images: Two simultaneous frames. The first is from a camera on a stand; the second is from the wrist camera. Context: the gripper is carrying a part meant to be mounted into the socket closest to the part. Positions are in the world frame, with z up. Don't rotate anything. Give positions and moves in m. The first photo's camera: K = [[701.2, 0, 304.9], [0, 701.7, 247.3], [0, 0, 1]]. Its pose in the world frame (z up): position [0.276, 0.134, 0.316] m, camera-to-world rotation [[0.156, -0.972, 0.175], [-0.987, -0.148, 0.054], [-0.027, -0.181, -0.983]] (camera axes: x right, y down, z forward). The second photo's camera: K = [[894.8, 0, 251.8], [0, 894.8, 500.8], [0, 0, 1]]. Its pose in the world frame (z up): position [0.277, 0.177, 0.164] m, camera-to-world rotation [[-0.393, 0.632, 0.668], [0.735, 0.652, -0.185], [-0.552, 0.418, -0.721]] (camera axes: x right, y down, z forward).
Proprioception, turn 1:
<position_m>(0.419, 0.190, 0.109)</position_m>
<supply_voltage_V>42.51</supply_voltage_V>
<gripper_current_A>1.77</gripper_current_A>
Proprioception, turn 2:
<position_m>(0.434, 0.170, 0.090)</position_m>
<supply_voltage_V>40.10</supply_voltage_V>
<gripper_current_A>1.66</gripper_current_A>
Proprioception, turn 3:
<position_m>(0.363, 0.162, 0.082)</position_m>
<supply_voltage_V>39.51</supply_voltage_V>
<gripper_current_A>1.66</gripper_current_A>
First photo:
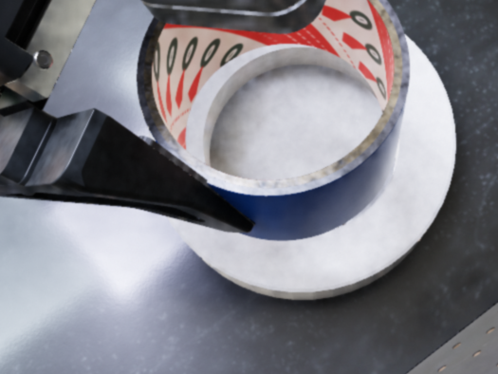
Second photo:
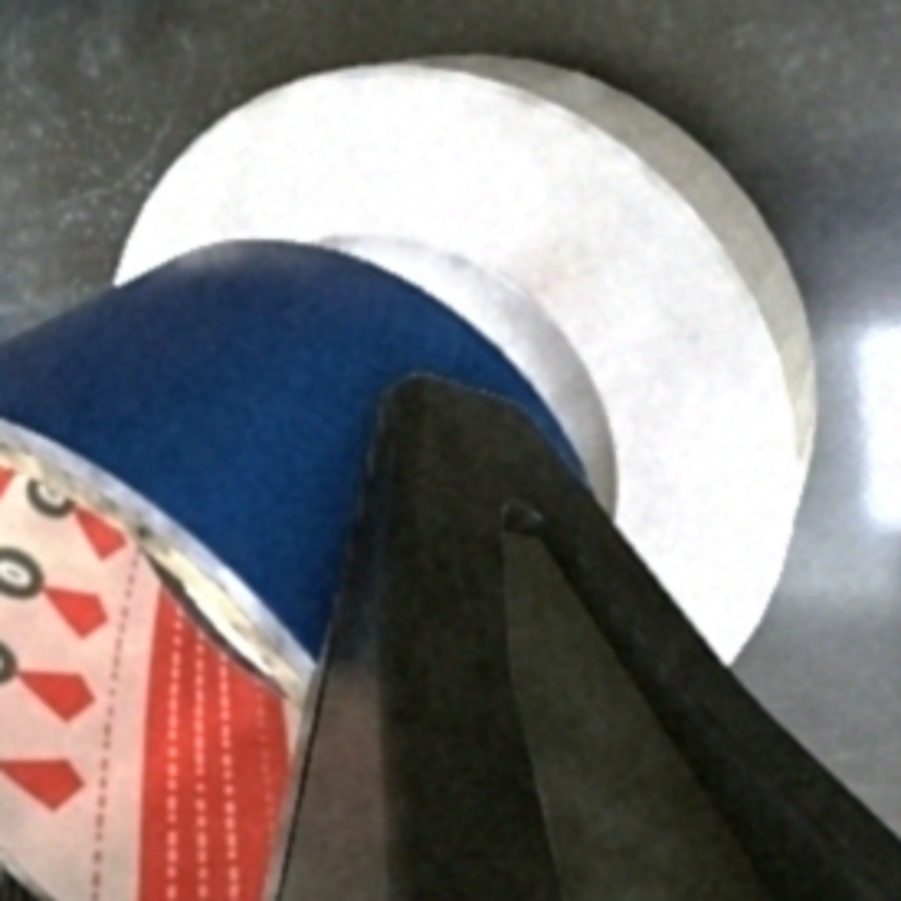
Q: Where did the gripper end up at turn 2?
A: (0.434, 0.170, 0.090)
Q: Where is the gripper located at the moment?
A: (0.363, 0.162, 0.082)
